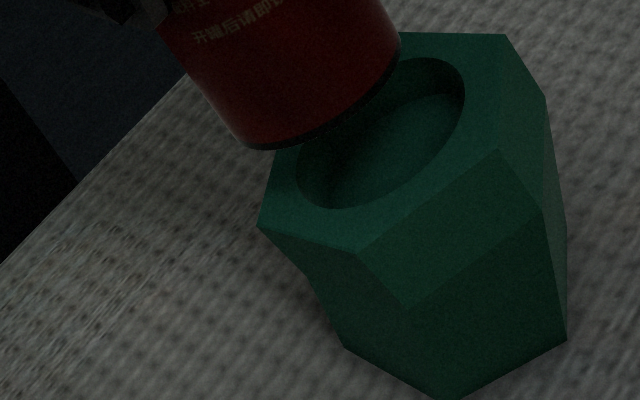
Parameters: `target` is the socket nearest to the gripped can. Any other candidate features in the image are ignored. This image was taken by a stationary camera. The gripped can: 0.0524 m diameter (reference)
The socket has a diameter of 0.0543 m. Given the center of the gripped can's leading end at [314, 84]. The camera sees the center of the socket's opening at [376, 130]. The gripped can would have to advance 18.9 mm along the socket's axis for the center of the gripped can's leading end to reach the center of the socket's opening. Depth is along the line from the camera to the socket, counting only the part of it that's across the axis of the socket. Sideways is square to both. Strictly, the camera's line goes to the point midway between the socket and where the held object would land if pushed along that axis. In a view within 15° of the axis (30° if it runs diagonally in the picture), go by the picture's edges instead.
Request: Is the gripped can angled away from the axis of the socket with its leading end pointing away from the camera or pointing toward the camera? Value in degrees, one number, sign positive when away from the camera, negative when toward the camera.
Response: -1

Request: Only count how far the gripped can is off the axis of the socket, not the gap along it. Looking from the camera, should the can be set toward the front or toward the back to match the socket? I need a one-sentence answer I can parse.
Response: It should be set toward the front.

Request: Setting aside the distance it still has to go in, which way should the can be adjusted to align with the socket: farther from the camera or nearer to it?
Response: Nearer

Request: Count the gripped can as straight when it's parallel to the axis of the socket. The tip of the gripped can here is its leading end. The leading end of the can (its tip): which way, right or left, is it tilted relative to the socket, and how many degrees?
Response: Left, 6°

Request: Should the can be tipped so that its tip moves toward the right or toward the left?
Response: Its tip should move toward the right.

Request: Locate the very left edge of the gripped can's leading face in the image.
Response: [235, 138]

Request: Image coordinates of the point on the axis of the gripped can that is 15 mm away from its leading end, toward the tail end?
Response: [287, 41]

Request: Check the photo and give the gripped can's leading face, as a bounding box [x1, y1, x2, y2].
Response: [232, 21, 402, 152]

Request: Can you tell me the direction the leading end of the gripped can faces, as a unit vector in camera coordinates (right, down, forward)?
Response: [0.48, 0.68, 0.56]

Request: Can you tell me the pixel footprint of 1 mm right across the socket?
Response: 3.7

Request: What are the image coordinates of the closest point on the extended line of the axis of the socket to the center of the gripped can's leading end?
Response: [339, 83]

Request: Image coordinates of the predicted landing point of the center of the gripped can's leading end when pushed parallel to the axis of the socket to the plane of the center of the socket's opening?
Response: [352, 129]

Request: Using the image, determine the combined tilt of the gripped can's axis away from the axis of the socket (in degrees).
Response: 6
